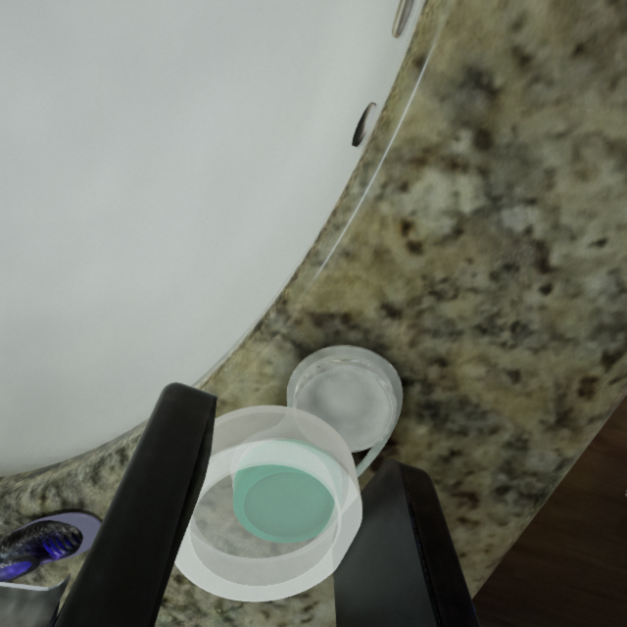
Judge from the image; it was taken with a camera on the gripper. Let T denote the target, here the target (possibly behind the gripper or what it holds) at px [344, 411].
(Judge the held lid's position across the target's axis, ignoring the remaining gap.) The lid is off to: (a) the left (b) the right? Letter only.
a
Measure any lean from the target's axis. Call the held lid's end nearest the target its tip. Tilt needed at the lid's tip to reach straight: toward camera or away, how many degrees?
Toward, 6°
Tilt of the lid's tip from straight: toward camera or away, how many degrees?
Away, 6°
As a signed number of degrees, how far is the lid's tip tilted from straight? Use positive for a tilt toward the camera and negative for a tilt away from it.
-6°
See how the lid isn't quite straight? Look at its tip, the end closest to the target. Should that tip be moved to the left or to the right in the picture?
Right
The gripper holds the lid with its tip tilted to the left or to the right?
The tip is tilted to the left.
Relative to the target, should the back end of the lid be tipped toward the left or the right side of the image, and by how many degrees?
Toward the left side, 11 degrees
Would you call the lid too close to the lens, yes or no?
Yes
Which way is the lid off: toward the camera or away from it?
Toward the camera, 8 mm.
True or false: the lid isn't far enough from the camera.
True
